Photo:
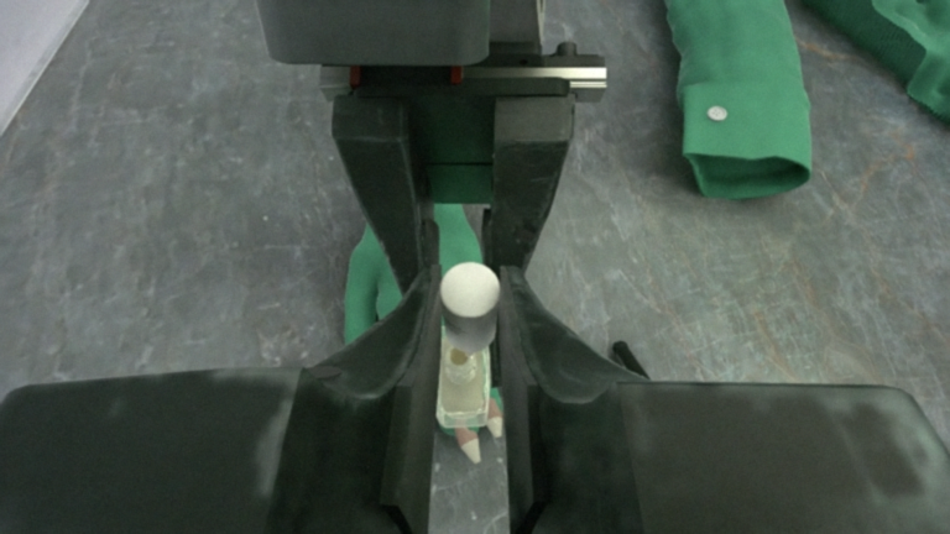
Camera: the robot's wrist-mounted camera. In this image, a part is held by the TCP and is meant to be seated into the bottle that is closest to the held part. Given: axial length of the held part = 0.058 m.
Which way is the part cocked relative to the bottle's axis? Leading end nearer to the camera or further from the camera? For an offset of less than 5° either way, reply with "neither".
neither

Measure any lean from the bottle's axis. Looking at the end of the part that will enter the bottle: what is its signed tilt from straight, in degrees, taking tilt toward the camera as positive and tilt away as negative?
-4°

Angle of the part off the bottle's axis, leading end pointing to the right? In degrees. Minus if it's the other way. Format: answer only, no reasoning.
-1

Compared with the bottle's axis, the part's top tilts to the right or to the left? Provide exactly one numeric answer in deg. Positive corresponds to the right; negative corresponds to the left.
+1
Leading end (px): (470, 353)
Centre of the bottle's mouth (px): (459, 355)
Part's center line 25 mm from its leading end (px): (470, 330)
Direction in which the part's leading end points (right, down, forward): [0.00, 0.43, 0.90]
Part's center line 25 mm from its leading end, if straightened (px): (469, 325)
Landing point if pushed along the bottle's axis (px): (470, 355)
